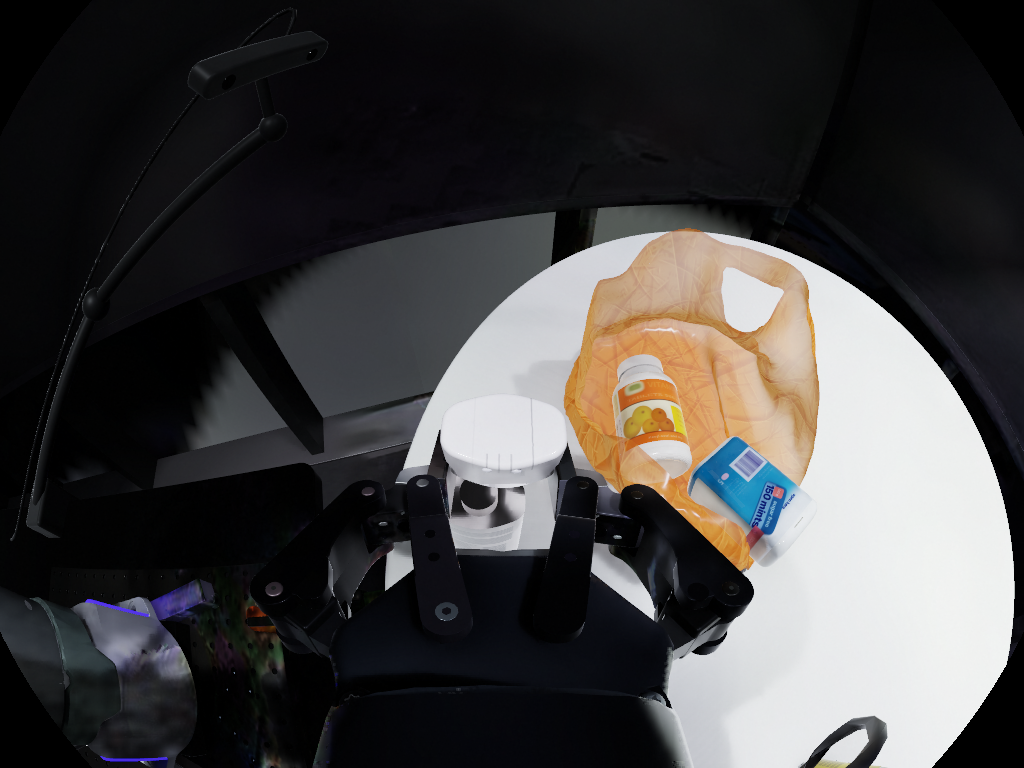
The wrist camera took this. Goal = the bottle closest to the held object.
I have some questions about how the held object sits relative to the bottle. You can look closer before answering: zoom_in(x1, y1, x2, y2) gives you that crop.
zoom_in(430, 340, 620, 530)
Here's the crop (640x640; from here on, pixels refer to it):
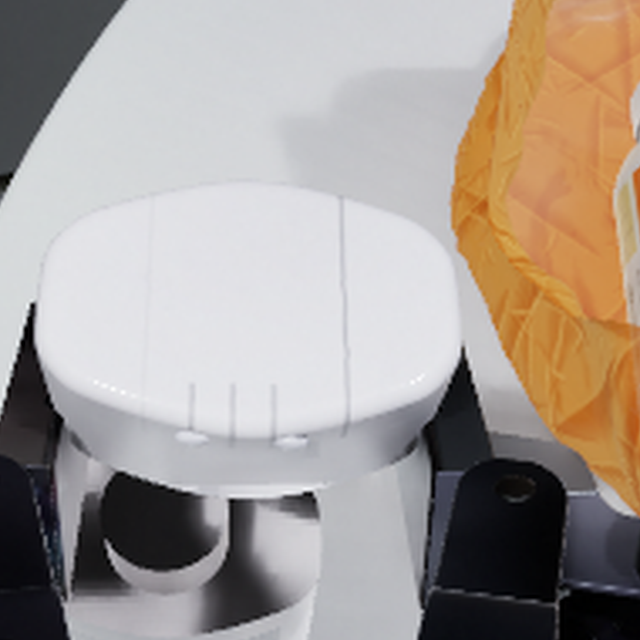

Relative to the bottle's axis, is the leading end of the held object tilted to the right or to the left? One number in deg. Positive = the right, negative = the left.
-1

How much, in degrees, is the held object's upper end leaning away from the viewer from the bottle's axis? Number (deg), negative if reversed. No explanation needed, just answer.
-2

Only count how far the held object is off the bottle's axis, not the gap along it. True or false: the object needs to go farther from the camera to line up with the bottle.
False

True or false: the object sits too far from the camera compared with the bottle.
True

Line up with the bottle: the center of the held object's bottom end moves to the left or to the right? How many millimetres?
Left, 11 mm

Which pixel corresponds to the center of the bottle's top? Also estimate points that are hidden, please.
(163, 510)

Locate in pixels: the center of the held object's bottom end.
(244, 378)

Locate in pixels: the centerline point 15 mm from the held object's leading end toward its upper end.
(248, 322)

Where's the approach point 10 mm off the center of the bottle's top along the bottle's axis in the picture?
(159, 485)

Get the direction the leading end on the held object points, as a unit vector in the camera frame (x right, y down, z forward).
[-0.05, 0.56, 0.83]

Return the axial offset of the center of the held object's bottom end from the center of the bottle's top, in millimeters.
31 mm

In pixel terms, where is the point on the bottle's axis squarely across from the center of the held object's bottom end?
(151, 421)

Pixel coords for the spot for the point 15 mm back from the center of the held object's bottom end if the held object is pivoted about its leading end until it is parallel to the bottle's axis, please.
(245, 319)

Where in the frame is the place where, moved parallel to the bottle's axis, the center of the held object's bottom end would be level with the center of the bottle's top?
(242, 473)
